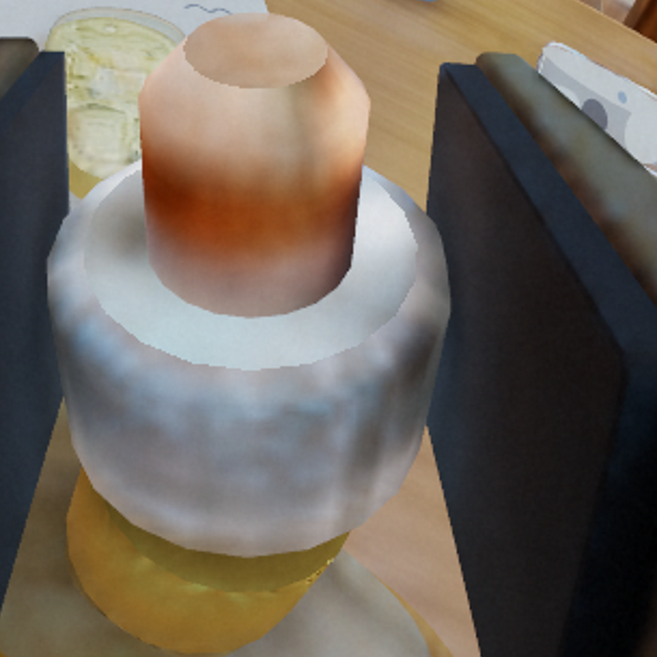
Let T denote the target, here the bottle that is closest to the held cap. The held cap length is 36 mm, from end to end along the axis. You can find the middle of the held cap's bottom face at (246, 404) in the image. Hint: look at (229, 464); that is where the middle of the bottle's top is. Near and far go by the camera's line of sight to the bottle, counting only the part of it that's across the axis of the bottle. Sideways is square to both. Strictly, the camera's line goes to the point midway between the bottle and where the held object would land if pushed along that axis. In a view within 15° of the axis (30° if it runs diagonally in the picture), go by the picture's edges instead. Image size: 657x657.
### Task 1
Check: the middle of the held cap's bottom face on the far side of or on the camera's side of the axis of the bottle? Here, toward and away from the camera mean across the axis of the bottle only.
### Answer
Far side
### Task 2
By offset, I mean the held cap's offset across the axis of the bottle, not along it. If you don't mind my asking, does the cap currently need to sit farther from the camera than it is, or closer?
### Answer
closer
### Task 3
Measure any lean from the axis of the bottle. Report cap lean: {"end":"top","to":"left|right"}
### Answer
{"end":"top","to":"left"}
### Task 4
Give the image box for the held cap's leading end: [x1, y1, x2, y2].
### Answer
[71, 280, 422, 556]
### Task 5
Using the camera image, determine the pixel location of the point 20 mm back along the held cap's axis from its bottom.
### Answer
(250, 233)
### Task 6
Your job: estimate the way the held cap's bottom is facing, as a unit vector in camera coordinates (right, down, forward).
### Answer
[-0.04, 0.68, 0.73]
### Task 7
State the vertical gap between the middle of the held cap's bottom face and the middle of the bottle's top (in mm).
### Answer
5
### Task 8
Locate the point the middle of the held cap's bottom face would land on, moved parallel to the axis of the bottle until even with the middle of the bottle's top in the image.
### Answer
(230, 436)
